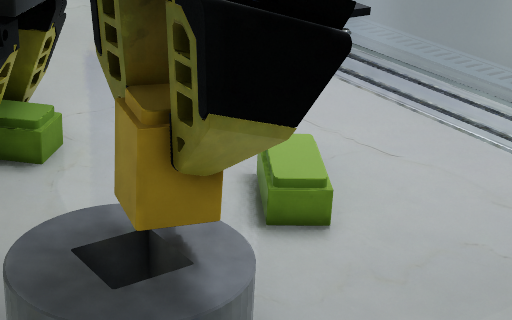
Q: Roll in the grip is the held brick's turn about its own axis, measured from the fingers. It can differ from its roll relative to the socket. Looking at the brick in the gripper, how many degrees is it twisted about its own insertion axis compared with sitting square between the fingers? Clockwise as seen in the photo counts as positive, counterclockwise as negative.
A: 10°

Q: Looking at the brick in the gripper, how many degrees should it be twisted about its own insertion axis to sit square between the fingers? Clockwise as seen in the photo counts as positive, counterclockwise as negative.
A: -10°

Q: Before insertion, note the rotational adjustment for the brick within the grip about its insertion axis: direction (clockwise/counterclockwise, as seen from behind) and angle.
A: Counterclockwise, 10°

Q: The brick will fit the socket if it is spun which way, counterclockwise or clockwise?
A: counterclockwise

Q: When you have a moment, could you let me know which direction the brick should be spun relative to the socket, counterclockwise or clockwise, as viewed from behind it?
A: Counterclockwise

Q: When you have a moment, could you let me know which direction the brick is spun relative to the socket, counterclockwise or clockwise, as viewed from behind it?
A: Clockwise

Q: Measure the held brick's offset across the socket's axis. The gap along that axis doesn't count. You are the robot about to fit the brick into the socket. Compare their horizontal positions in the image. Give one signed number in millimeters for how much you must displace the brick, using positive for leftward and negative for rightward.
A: +13 mm

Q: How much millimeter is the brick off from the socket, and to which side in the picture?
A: 13 mm to the right

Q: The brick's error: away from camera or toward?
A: Away from the camera.

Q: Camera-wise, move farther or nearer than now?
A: Nearer
